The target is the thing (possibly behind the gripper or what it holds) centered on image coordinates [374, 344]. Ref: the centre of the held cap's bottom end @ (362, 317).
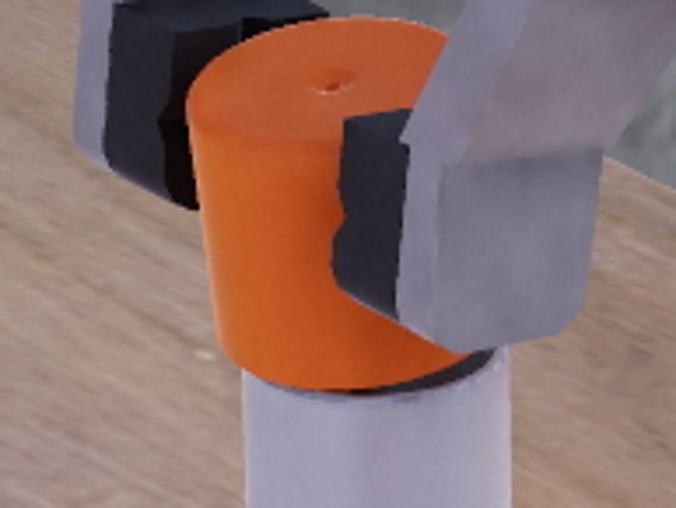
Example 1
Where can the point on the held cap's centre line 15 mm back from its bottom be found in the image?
(343, 171)
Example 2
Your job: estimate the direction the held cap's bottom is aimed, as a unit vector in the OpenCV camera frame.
[0.10, 0.85, 0.52]
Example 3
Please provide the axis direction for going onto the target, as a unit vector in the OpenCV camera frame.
[0.01, 0.90, 0.44]
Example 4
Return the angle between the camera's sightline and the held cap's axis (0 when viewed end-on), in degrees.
61.3
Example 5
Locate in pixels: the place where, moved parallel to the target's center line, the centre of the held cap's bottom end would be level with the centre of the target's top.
(362, 337)
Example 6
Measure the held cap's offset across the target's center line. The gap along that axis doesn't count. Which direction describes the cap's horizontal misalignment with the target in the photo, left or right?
Left
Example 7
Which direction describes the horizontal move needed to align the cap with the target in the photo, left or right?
Right
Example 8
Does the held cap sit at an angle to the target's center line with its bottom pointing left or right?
right
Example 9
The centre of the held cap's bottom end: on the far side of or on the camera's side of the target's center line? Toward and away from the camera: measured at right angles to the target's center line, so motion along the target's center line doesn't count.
far side
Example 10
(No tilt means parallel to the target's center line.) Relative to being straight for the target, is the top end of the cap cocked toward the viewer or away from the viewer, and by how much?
Toward the viewer, 5.0°
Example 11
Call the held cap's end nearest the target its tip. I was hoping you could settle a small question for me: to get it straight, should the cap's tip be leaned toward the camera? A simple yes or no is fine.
Yes
